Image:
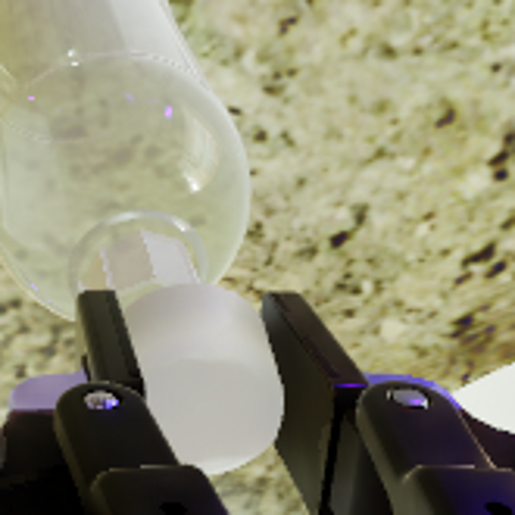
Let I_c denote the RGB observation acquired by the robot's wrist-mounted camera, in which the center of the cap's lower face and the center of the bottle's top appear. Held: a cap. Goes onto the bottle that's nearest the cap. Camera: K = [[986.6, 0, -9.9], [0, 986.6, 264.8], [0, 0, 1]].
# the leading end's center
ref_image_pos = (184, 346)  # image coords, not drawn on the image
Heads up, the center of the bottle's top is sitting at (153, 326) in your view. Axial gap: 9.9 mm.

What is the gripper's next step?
Swing the cap's tail end 4.0° right, pivoting on its leading end. Move the cap 4.3 mm left and 2.1 mm to the far side. Then slide it straight on.
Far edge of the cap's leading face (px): (201, 401)
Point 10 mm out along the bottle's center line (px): (164, 362)
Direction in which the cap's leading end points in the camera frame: [0.02, -0.58, 0.81]
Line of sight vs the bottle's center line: 40.5°
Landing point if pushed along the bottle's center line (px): (173, 311)
